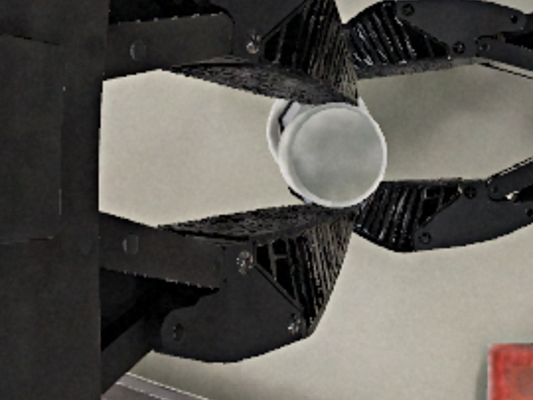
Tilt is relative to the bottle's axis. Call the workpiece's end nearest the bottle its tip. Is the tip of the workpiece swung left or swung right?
It's swung left.
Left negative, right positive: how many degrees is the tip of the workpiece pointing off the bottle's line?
-11°
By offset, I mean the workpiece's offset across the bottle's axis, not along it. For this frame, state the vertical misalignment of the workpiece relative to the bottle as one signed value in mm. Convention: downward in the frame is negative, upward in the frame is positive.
-9 mm
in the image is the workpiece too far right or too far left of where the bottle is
too far right
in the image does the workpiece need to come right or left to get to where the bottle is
left
